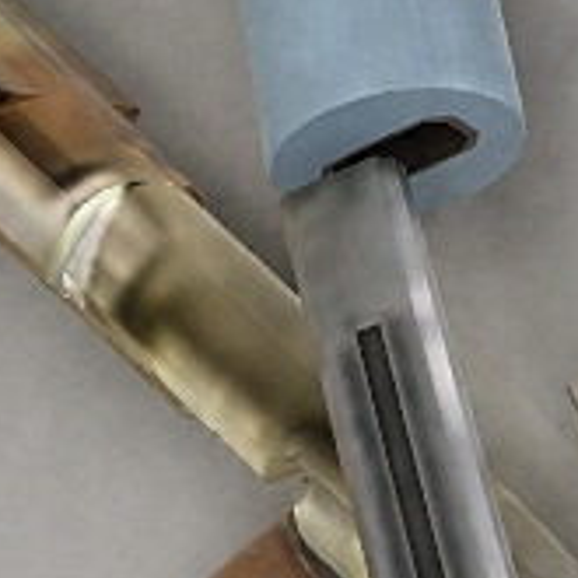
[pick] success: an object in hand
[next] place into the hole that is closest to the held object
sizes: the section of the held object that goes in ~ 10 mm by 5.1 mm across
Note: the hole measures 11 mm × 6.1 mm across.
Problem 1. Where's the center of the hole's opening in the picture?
(398, 157)
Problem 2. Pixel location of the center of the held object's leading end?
(341, 186)
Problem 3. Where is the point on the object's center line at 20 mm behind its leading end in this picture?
(401, 420)
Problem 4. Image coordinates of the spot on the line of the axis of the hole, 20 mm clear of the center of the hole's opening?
(443, 393)
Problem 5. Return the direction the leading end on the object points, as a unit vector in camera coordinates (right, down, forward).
[-0.25, -0.90, 0.36]
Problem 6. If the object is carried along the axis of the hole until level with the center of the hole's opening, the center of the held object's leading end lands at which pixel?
(340, 177)
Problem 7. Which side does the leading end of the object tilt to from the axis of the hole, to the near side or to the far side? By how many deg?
1° to the near side
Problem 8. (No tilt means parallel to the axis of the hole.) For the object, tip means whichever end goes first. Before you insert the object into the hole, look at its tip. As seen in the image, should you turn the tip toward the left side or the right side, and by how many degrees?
The right side, 4 degrees
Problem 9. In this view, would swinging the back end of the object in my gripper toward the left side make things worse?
No
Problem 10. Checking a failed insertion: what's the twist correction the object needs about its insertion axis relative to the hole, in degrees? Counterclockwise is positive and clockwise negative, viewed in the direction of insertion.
11°
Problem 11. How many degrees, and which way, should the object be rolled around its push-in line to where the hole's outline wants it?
11° counterclockwise.
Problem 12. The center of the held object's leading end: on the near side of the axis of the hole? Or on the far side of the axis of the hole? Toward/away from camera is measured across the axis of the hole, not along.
Far side
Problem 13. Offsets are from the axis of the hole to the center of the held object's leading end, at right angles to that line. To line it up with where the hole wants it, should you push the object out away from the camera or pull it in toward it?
Pull in
